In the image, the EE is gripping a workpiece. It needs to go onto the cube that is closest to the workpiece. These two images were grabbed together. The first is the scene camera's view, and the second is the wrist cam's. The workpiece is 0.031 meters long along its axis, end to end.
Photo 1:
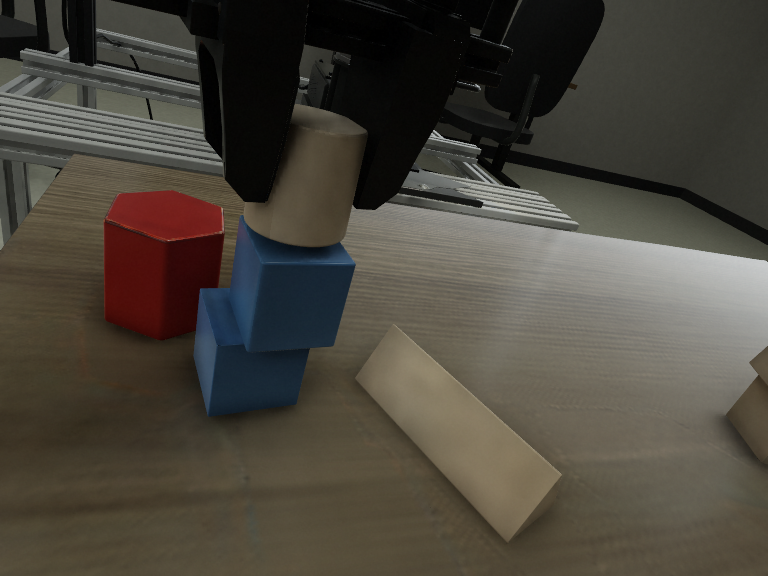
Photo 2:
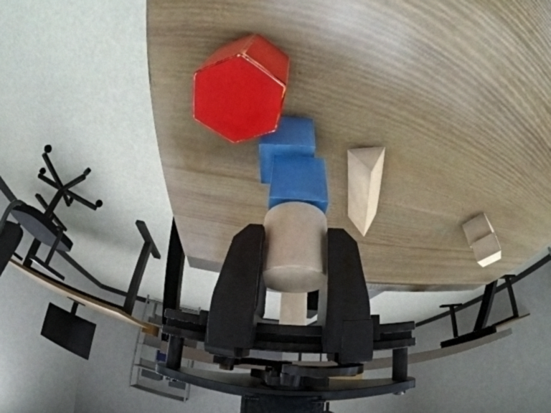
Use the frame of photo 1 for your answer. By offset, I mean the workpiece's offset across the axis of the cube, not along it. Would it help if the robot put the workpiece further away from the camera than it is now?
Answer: No
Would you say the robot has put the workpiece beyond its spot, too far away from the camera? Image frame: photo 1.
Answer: Yes
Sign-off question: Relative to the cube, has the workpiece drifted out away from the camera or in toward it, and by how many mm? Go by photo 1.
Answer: Out away from the camera, 2 mm
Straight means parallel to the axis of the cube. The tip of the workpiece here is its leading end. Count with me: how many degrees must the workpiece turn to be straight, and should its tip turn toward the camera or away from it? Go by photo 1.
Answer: 2 degrees, away from the camera.
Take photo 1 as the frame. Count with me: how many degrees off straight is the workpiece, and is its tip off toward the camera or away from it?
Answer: 2 degrees, toward the camera.
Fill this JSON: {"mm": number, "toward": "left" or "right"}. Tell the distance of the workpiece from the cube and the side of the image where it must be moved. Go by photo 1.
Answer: {"mm": 1, "toward": "right"}
